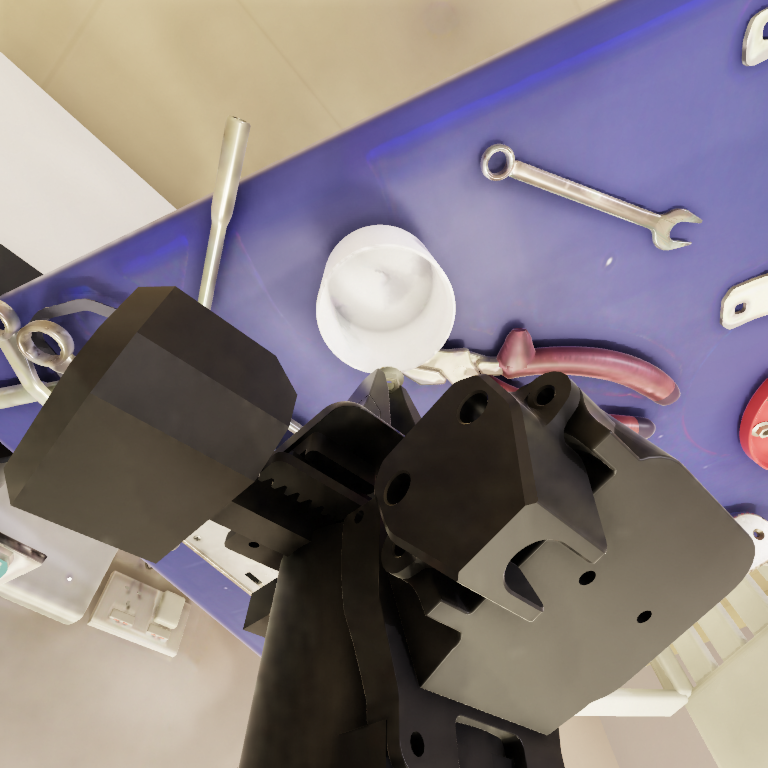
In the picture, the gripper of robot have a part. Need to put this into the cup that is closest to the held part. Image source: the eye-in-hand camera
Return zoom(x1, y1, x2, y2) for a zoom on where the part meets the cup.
zoom(240, 170, 530, 460)
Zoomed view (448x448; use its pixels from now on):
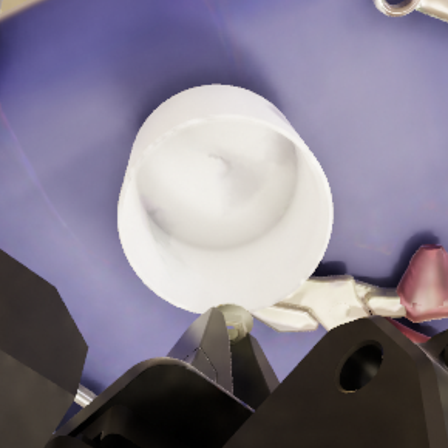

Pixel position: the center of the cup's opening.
(226, 224)

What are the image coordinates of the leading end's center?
(229, 321)

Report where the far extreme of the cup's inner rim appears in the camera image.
(239, 311)

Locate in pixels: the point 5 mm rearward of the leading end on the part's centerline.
(229, 332)

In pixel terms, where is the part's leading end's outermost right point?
(253, 319)

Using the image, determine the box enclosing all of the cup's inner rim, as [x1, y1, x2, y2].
[123, 120, 328, 312]

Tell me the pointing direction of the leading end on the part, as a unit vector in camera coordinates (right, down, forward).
[0.01, -0.62, 0.78]

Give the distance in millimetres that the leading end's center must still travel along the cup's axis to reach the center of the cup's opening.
26.0 mm

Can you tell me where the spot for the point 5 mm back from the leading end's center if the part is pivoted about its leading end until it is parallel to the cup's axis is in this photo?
(230, 331)

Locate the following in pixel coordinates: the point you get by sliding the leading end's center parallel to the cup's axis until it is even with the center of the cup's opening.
(223, 278)

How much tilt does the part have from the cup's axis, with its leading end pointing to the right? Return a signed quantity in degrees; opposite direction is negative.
5.2

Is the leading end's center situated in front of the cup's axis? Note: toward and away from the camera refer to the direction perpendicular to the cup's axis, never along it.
No

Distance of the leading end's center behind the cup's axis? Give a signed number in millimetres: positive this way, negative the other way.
18.8

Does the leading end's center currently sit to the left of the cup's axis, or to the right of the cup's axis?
Left

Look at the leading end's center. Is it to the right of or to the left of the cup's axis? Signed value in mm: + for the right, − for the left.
-3.6
